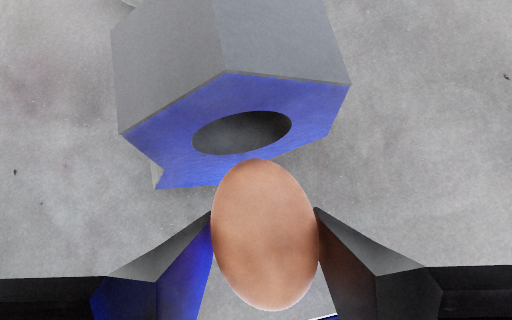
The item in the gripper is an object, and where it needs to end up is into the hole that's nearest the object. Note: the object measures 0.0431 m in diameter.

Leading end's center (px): (249, 160)
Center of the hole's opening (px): (242, 135)
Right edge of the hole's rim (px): (291, 125)
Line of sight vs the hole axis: 67.6°
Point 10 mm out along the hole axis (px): (246, 155)
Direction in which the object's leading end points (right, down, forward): [-0.20, -0.92, 0.34]

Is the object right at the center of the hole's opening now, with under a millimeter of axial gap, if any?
No
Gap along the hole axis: 15 mm
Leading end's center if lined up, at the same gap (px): (248, 165)
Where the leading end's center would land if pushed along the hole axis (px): (242, 129)
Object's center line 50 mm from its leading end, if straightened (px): (274, 278)

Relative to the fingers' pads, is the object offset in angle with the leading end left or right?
Left

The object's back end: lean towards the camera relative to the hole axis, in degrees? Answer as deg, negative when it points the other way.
2.3

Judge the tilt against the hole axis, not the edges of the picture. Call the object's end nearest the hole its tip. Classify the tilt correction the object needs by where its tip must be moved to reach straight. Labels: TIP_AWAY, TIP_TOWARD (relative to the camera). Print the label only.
TIP_TOWARD

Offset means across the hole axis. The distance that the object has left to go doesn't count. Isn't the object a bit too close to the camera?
Yes

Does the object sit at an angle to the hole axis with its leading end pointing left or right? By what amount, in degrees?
Right, 0.3°

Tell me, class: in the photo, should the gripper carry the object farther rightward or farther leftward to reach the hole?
It should carry it farther leftward.

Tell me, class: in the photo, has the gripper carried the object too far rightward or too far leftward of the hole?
It has carried it too far rightward.
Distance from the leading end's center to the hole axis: 7 mm
